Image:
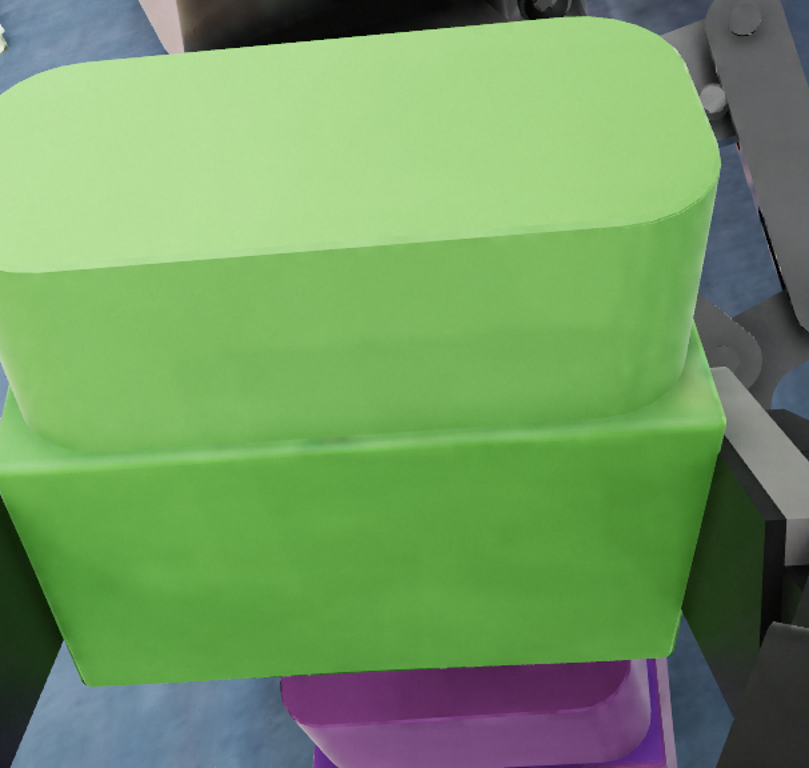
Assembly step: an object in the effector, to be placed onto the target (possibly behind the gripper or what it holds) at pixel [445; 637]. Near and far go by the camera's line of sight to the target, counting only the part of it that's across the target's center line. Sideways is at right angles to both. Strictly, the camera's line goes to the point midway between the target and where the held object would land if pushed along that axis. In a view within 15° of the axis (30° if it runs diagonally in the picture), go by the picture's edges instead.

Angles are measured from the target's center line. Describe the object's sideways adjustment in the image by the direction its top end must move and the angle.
Left, 15°

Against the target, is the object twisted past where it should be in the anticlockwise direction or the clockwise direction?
anticlockwise

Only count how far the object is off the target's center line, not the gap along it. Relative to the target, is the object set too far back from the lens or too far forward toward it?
Too far forward toward the lens, 11.1 mm.

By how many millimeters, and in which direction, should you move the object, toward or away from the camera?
11.1 mm away from the camera

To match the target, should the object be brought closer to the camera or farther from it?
Farther

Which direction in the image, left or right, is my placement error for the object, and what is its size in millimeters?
Right, 3.3 mm

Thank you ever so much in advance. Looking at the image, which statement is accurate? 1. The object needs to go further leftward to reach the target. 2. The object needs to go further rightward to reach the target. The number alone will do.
1
